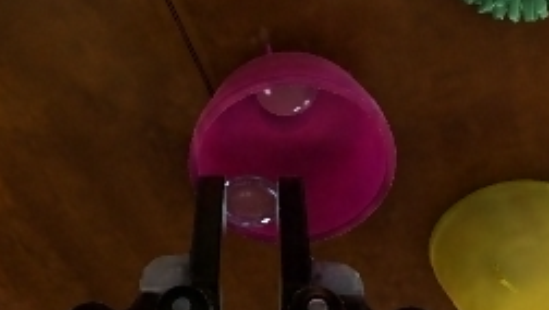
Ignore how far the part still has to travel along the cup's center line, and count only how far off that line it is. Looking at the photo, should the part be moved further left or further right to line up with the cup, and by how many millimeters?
Further right, 12.1 mm

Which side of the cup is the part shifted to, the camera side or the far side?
The far side, 6.7 mm.

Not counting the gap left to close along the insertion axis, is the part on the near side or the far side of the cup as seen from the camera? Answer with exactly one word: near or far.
far

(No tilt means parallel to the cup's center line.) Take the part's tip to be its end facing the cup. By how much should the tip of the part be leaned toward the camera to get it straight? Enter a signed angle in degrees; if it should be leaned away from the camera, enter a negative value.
-5.3°

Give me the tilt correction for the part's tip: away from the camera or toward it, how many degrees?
Away from the camera, 5.3°

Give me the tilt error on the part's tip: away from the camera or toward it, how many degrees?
Toward the camera, 5.3°
